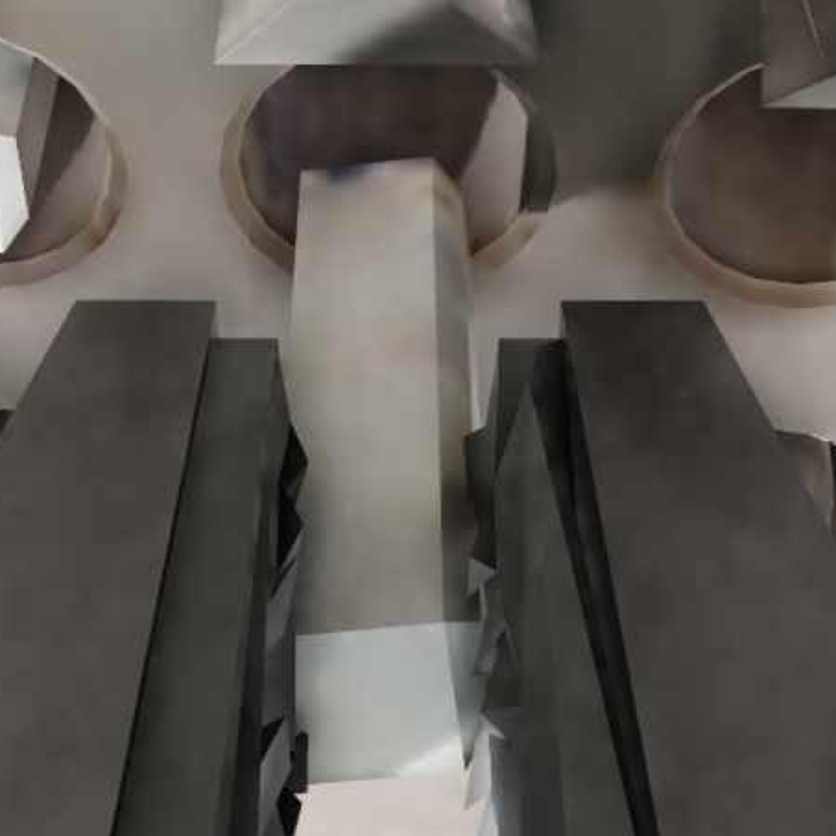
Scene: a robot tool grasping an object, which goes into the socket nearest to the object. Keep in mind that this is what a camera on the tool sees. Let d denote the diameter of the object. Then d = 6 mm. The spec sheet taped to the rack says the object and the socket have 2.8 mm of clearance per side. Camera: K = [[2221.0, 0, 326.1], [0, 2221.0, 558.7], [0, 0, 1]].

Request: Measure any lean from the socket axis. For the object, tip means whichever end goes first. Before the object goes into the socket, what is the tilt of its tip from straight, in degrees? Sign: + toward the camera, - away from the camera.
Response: -10°
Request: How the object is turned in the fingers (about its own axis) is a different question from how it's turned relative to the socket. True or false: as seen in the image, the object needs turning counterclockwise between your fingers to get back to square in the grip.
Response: False
